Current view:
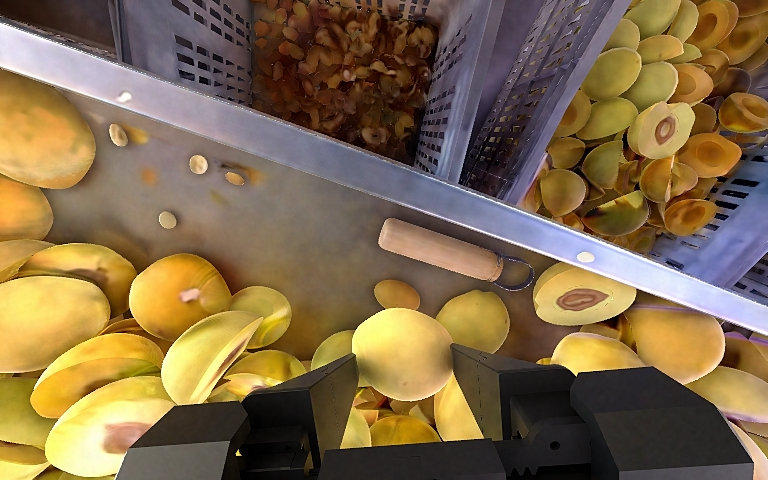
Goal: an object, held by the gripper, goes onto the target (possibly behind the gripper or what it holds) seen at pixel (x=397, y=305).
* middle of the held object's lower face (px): (403,349)
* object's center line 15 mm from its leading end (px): (405,366)
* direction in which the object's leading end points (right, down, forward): [-0.01, -0.31, 0.95]
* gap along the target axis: 4.32 cm
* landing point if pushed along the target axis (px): (399,309)
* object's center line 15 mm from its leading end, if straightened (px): (405,367)
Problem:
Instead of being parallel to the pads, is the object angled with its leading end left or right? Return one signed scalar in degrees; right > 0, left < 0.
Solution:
-1.5
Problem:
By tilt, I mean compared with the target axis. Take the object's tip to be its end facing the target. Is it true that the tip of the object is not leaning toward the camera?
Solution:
Yes
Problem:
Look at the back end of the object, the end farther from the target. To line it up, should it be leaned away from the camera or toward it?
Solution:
Away
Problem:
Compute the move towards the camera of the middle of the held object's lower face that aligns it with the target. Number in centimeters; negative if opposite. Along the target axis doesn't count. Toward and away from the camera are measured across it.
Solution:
0.43
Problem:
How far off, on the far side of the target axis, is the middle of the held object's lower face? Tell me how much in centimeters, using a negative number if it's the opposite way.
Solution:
0.43
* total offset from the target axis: 0.44 cm
